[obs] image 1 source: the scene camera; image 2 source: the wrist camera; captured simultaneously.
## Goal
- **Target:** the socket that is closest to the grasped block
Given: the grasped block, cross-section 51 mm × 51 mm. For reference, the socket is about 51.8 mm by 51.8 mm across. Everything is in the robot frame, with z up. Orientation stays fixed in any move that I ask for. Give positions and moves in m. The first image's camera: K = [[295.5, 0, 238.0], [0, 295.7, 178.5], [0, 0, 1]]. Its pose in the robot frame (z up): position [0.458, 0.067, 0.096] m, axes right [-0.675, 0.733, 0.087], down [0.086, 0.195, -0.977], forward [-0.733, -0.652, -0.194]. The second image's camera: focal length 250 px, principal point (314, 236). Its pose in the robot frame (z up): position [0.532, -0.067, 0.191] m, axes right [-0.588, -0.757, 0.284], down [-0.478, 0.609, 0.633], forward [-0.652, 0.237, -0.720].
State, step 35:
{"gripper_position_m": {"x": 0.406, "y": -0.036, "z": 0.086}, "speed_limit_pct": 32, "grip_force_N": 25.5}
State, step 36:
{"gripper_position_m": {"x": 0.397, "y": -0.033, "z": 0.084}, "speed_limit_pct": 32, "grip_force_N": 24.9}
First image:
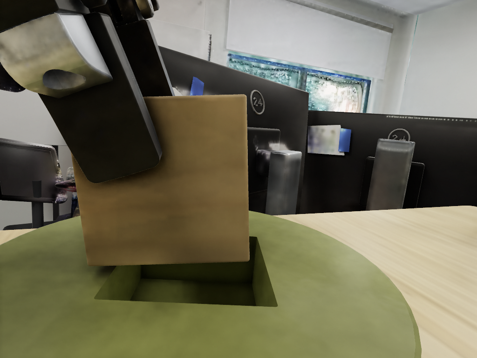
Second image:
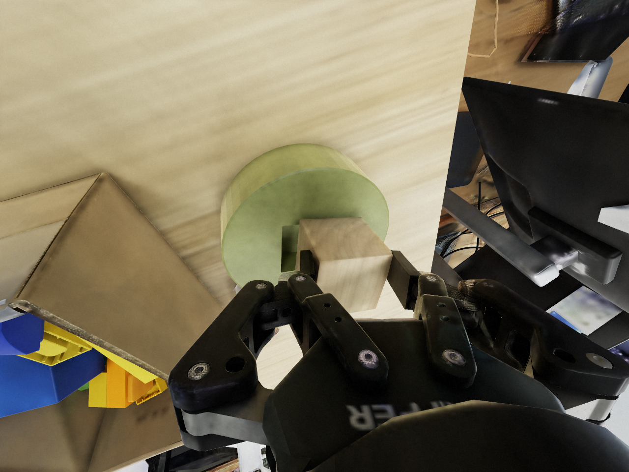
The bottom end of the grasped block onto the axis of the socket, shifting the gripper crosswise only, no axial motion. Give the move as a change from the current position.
{"x": 0.003, "y": 0.012, "z": 0.000}
